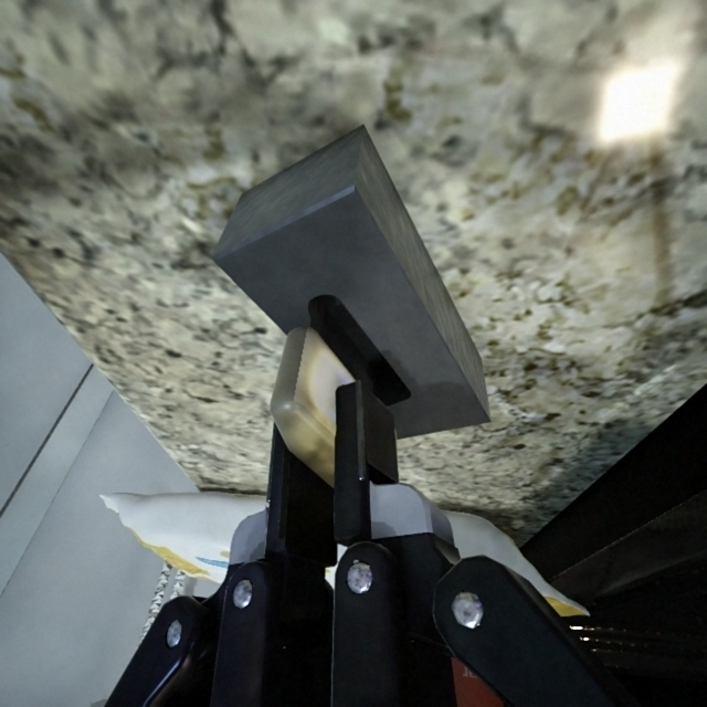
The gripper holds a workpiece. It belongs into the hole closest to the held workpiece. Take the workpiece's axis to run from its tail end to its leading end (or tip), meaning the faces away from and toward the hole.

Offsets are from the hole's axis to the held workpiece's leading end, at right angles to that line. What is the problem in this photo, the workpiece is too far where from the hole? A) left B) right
A

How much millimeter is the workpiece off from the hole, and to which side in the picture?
4.3 mm to the left

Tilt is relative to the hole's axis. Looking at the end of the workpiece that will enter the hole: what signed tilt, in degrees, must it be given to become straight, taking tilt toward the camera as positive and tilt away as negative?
7°

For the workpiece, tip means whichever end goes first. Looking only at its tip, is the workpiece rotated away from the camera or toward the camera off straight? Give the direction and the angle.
Away from the camera, 7°

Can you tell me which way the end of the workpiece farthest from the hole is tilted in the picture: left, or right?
Right
